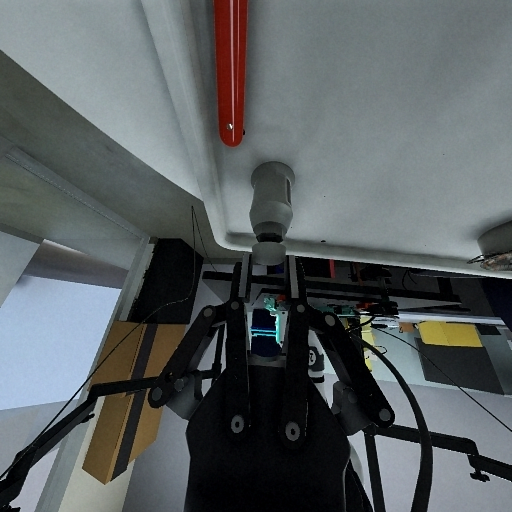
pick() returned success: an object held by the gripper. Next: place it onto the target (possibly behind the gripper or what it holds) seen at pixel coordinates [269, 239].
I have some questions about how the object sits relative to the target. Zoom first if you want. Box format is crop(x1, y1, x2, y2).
crop(230, 210, 330, 310)
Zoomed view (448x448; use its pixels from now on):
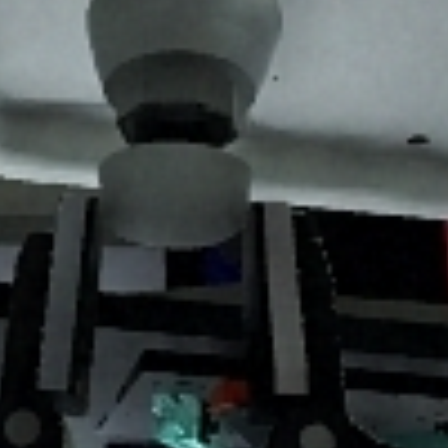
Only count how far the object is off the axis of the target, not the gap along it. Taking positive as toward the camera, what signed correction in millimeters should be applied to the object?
+3.2 mm
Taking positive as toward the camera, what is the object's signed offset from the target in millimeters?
-3.2 mm
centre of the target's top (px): x=177, y=130
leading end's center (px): x=174, y=177
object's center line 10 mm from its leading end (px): x=172, y=226
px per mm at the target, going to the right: 5.2
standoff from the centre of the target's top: 8.5 mm
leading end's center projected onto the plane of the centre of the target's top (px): x=176, y=138
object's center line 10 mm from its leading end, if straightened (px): x=171, y=226
